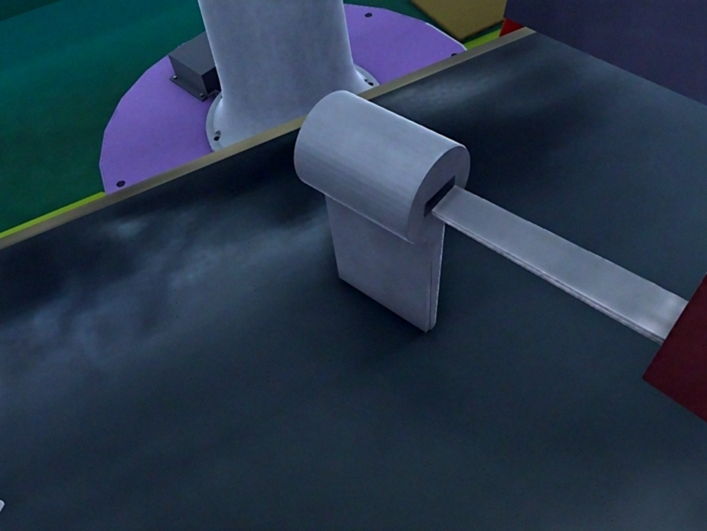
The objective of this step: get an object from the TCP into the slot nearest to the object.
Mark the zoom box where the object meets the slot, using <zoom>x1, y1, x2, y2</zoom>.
<zoom>380, 110, 570, 300</zoom>
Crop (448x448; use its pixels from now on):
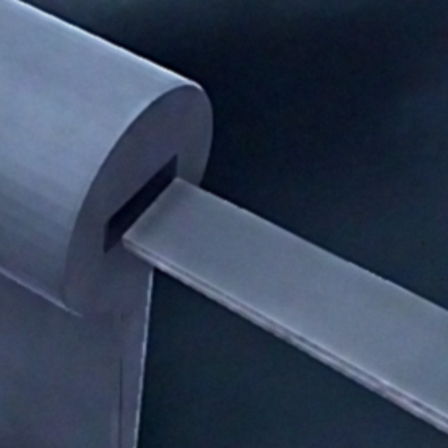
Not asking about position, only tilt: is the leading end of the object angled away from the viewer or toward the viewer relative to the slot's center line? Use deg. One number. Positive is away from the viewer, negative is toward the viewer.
+5
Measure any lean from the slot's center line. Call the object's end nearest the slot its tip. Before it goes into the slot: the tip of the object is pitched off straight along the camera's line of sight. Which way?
Away from the lens
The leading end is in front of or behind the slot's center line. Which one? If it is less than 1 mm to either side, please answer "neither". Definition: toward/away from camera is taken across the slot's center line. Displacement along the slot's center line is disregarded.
neither
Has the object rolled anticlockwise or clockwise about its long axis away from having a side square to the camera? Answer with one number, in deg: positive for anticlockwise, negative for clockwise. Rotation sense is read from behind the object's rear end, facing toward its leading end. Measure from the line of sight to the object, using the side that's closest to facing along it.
-28
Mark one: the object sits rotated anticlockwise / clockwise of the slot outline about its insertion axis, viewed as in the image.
anticlockwise
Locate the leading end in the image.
x=151, y=212
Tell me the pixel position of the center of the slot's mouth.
x=141, y=203
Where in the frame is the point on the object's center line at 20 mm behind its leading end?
x=333, y=311
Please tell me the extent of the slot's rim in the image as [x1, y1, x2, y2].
[107, 157, 174, 250]
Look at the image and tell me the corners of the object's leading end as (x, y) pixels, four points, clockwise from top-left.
x=178, y=175, x=180, y=188, x=123, y=249, x=120, y=236
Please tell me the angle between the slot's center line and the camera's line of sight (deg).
67
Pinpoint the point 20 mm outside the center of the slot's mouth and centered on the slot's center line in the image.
x=328, y=300
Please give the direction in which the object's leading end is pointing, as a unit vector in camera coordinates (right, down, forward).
[-0.71, -0.48, 0.52]
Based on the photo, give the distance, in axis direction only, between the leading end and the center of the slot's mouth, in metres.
0.0015
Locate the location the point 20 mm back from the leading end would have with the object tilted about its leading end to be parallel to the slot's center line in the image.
x=340, y=311
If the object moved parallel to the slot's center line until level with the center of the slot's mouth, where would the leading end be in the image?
x=137, y=205
